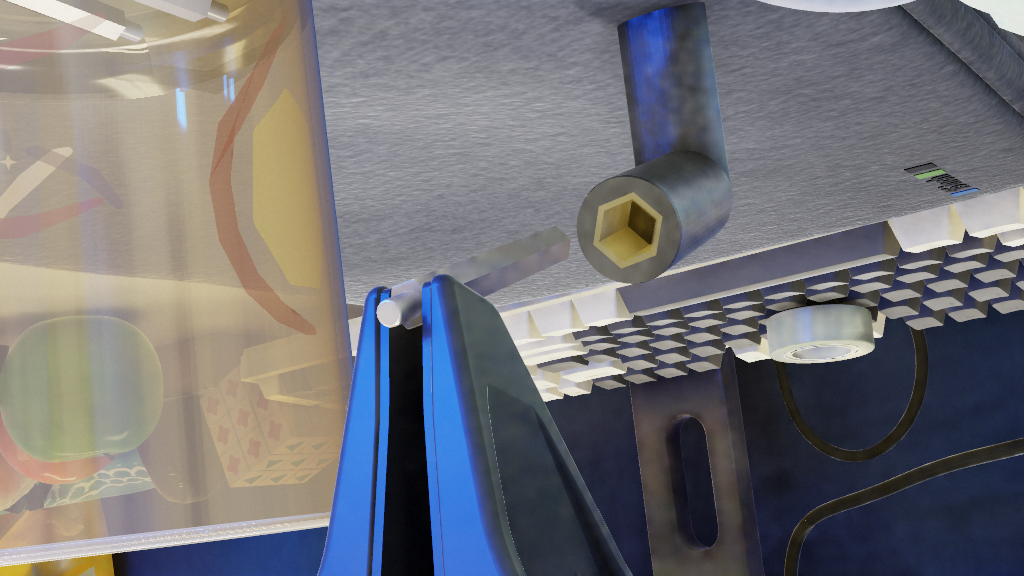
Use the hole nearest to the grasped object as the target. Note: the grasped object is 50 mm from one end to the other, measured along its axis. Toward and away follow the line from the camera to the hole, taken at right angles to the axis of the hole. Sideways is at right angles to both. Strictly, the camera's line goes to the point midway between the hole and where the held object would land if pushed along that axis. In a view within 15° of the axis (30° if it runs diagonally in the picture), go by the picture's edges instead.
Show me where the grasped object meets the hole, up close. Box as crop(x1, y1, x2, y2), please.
crop(380, 30, 700, 350)
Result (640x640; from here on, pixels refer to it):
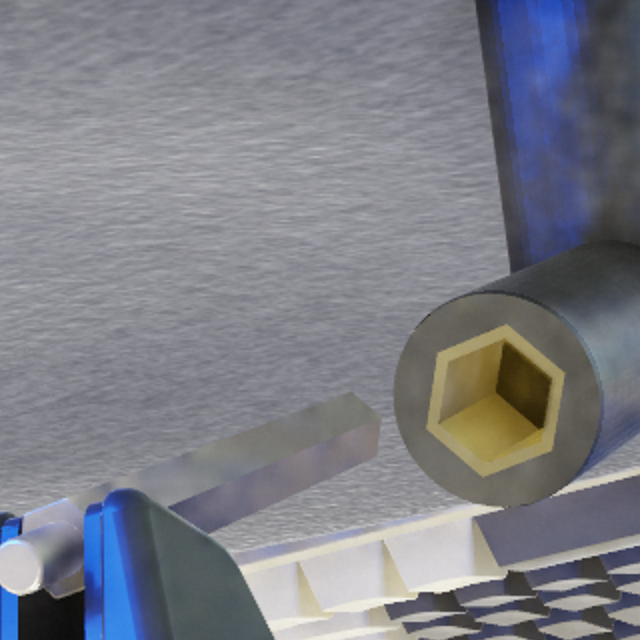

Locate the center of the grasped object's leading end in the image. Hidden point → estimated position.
(347, 430)

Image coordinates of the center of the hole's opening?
(494, 401)

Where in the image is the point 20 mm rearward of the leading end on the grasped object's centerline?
(238, 475)

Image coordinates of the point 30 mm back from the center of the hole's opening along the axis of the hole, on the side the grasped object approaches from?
(352, 481)

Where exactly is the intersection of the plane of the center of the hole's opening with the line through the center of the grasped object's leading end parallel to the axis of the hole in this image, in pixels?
(472, 366)

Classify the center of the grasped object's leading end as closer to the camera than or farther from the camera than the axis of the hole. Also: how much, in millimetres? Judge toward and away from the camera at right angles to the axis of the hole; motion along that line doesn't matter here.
0.2 mm farther

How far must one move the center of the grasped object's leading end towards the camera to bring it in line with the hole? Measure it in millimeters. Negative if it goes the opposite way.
0.2

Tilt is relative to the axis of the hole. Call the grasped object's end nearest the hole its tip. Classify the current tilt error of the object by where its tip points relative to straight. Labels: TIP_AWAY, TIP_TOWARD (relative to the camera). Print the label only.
TIP_AWAY
